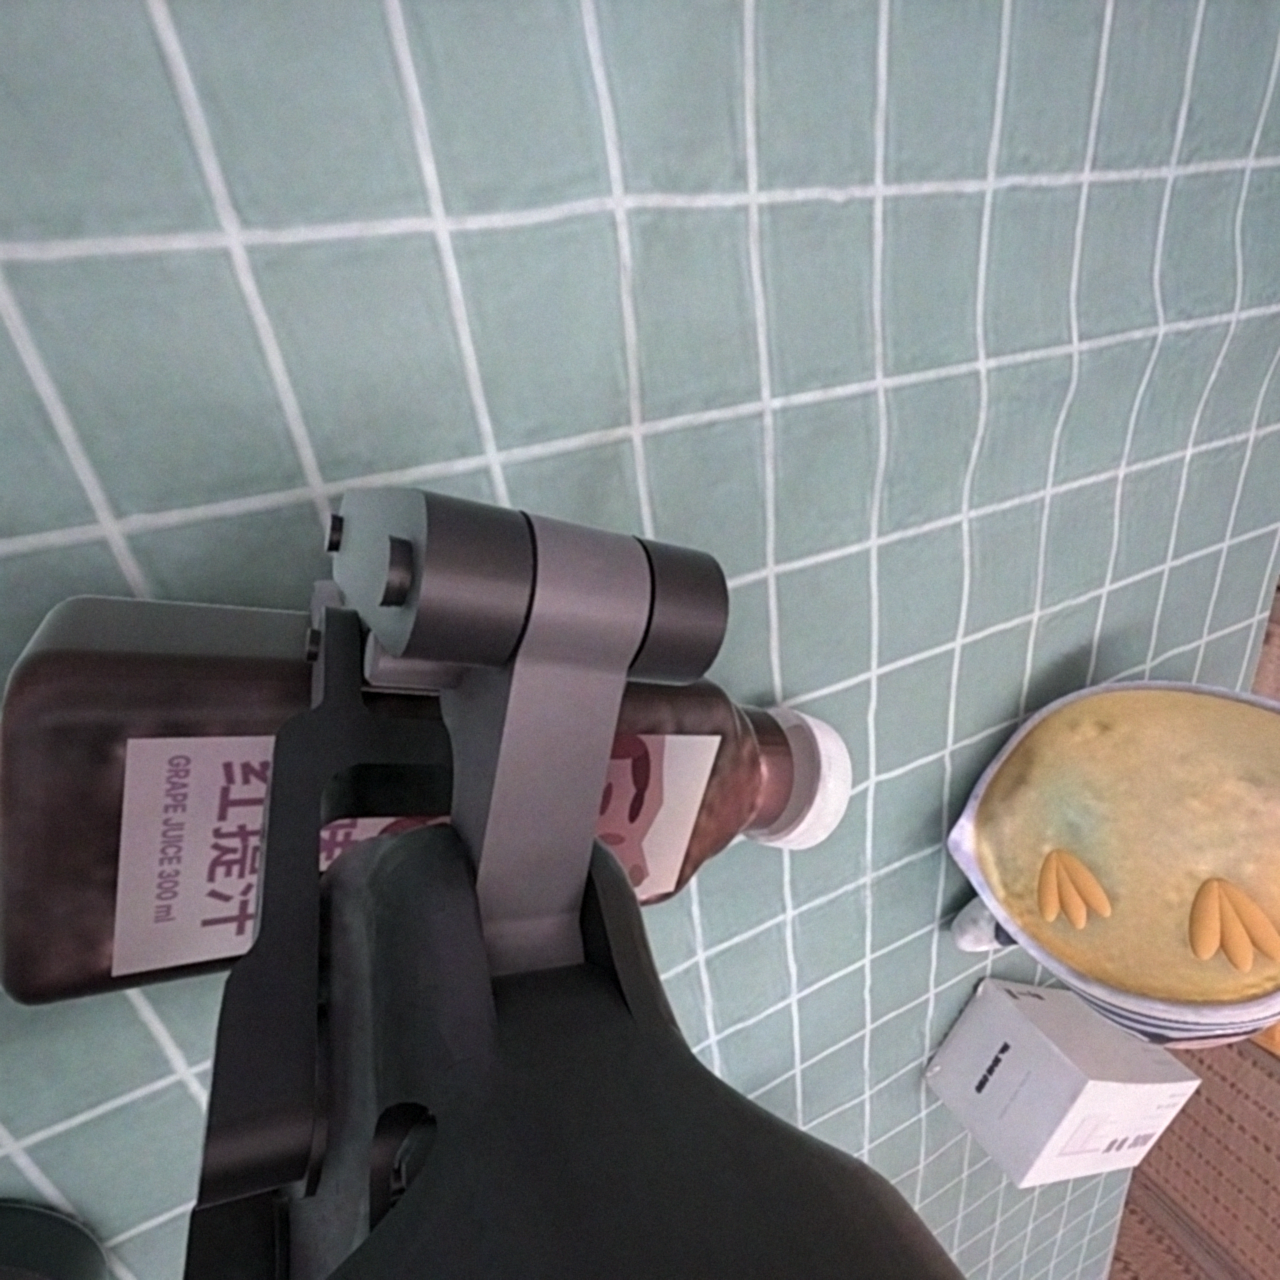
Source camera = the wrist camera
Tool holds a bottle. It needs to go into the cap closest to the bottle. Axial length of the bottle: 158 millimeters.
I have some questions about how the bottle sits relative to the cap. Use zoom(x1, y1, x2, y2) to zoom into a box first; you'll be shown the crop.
zoom(580, 620, 880, 920)
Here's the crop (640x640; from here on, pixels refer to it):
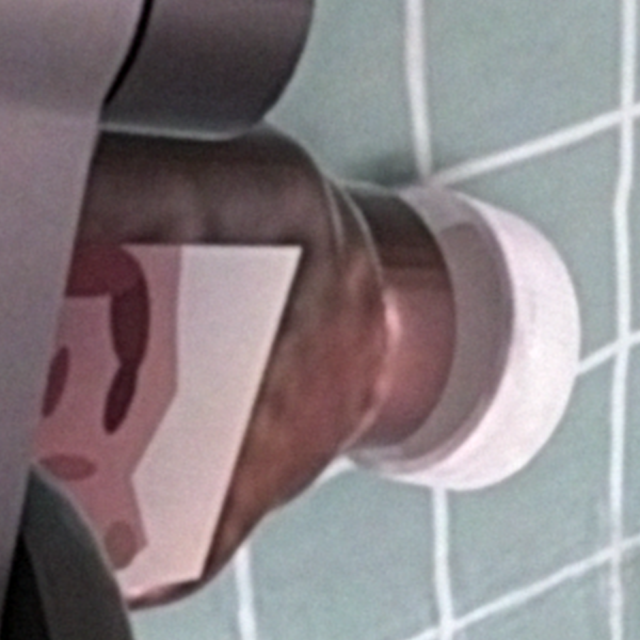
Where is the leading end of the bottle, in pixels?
(360, 315)
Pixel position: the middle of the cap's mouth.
(402, 327)
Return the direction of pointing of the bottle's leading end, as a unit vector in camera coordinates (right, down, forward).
[0.83, 0.08, 0.56]
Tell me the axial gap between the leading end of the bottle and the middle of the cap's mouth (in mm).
8.3 mm
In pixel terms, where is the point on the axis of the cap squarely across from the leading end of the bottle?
(358, 315)
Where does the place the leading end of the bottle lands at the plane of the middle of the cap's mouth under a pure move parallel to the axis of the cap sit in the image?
(403, 327)
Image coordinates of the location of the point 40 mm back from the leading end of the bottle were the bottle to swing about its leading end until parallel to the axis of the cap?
(122, 246)
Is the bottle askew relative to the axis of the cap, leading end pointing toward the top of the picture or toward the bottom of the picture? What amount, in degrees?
up, 13°
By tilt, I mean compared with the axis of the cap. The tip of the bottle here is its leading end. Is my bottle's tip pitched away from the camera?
Yes.
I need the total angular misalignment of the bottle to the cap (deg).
13°
